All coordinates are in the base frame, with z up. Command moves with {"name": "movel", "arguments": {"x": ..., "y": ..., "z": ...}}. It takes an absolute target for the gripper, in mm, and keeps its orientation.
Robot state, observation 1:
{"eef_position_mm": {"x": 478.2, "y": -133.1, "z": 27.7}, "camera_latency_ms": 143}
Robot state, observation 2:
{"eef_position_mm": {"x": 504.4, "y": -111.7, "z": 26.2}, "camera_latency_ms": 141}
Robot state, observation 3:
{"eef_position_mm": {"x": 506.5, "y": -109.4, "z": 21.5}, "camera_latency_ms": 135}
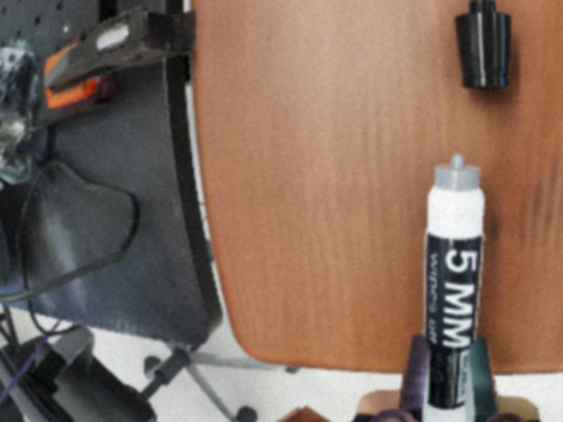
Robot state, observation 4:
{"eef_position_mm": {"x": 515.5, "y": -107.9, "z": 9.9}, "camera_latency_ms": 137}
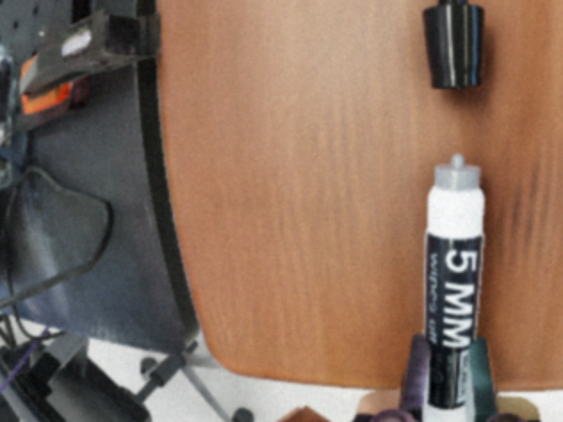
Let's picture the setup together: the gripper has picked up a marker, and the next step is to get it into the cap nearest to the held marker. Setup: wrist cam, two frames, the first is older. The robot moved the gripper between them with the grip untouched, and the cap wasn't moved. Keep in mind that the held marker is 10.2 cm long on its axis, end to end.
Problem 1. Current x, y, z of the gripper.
{"x": 515.5, "y": -107.9, "z": 9.9}
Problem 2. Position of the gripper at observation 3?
{"x": 506.5, "y": -109.4, "z": 21.5}
